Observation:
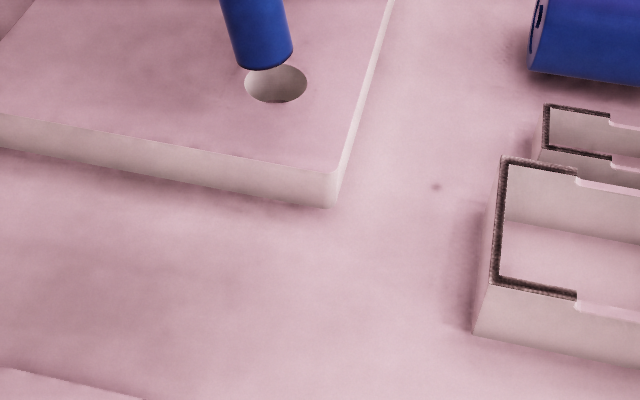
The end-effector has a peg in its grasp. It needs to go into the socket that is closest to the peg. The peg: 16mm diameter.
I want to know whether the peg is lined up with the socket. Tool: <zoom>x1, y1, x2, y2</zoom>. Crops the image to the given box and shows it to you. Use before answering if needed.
<zoom>170, 0, 340, 170</zoom>
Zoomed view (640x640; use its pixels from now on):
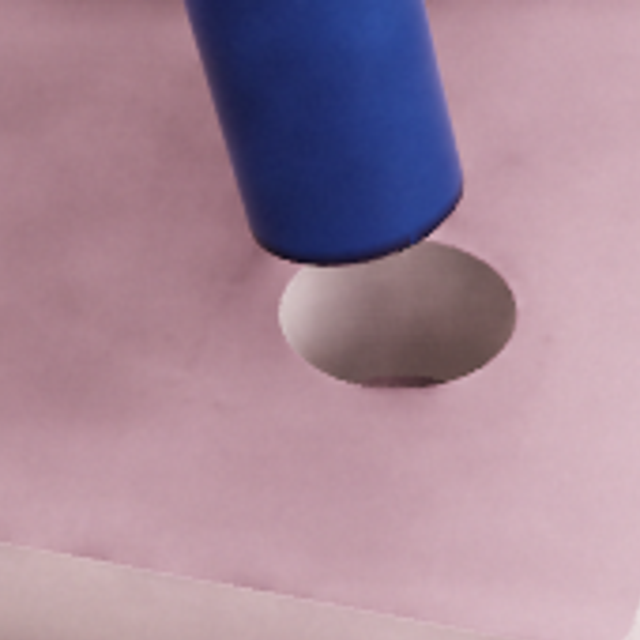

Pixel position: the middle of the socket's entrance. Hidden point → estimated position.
(398, 310)

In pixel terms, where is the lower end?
(357, 204)

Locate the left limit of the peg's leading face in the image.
(249, 223)

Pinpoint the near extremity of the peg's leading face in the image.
(356, 269)

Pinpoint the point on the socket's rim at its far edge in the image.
(396, 236)

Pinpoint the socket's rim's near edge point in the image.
(400, 388)

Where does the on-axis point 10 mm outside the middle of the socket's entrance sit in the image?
(396, 200)

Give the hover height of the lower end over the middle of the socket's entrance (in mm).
7.7 mm

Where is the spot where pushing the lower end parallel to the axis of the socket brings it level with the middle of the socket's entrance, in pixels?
(359, 289)

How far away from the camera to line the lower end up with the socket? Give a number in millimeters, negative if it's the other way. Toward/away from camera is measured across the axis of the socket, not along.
-2.5

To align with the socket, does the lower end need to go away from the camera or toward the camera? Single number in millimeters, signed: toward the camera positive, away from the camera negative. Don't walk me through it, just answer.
2.5

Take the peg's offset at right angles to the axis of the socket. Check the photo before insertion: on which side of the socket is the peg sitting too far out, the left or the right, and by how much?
The left, 2.8 mm

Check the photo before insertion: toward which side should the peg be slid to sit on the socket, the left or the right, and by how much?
The right, 2.8 mm

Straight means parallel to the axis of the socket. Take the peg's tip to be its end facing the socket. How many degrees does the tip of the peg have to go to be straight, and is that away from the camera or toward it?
3.7°, away from the camera

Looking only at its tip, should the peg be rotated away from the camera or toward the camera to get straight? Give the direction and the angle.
Away from the camera, 3.7°

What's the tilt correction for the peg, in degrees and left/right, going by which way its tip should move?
11.0° left

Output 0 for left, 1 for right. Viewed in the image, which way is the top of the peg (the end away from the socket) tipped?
0
